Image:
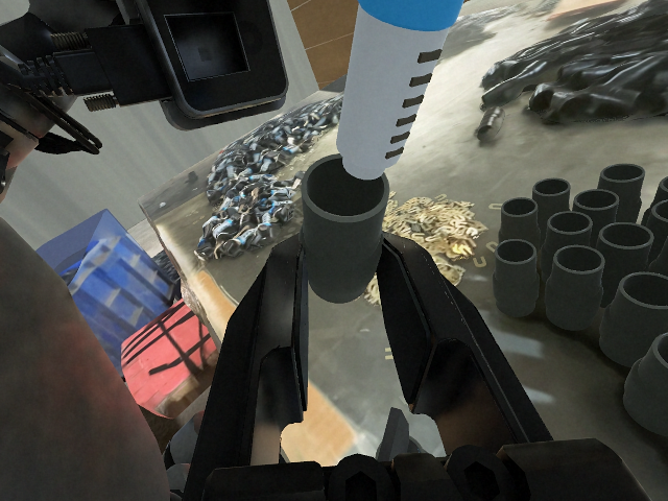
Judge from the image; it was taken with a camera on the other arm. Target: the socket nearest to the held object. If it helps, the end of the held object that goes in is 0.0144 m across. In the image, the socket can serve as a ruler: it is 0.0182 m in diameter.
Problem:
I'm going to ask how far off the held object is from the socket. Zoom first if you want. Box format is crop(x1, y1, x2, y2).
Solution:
crop(160, 20, 480, 340)
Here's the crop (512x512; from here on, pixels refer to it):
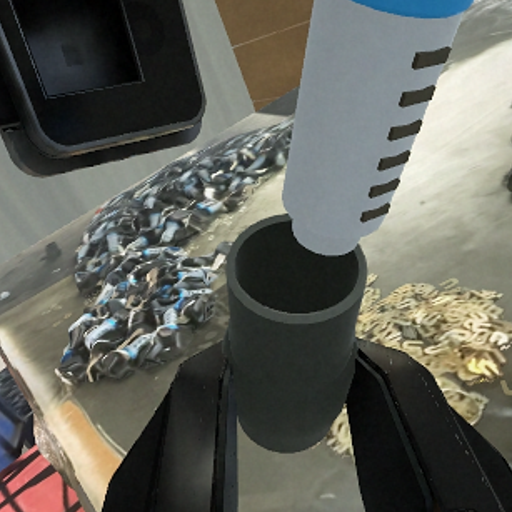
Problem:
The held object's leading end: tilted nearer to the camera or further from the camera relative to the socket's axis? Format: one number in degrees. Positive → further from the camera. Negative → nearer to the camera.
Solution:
-5.1
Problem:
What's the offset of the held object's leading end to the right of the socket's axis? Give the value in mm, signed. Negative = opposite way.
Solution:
3.7
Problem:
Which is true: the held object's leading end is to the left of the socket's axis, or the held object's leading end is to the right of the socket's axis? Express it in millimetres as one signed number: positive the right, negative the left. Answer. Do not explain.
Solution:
3.7
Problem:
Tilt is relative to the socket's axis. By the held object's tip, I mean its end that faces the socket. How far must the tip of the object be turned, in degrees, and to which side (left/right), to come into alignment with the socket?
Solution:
5.7 degrees, right
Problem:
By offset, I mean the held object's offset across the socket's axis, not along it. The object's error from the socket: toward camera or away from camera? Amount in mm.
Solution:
Away from camera, 4.6 mm.
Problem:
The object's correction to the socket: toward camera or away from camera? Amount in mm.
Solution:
Toward camera, 4.6 mm.
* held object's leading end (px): (325, 232)
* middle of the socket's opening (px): (297, 261)
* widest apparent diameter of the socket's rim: 127 px
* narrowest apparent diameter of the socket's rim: 95 px
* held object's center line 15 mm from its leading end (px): (352, 134)
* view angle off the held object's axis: 51.9 degrees
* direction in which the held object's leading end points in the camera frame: [-0.14, 0.56, 0.82]
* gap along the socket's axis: 1.8 mm
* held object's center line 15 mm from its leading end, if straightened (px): (339, 139)
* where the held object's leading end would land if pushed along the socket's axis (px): (324, 241)
